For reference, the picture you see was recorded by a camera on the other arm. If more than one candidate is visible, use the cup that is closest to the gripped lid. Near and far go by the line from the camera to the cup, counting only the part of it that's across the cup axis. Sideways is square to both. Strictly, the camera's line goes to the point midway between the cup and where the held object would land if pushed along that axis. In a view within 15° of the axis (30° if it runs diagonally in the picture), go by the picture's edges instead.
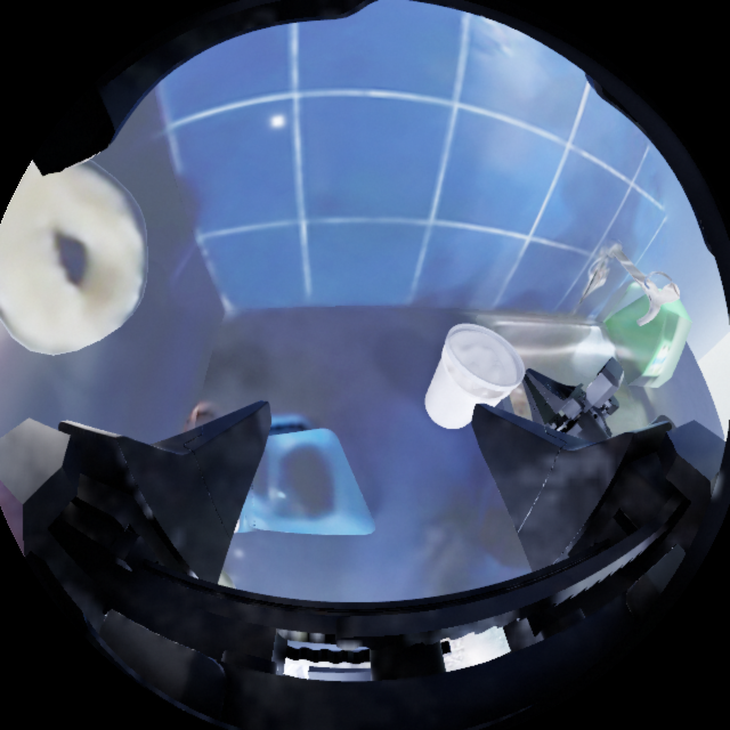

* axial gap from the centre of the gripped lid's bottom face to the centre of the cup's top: 14.1 mm
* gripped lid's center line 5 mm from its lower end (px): [486, 354]
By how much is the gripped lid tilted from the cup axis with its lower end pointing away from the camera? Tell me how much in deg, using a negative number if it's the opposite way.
-13
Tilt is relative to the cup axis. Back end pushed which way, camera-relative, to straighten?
Toward the camera.
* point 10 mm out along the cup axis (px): [484, 359]
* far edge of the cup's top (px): [497, 340]
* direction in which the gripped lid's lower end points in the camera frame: [-0.17, 0.69, 0.71]
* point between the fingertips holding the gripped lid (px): [524, 372]
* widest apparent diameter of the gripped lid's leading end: 86 px
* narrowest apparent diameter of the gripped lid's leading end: 48 px
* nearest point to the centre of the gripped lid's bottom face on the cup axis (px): [485, 357]
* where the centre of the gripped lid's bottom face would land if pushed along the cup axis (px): [480, 362]
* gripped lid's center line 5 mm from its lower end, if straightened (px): [486, 354]
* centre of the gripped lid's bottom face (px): [485, 356]
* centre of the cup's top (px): [481, 363]
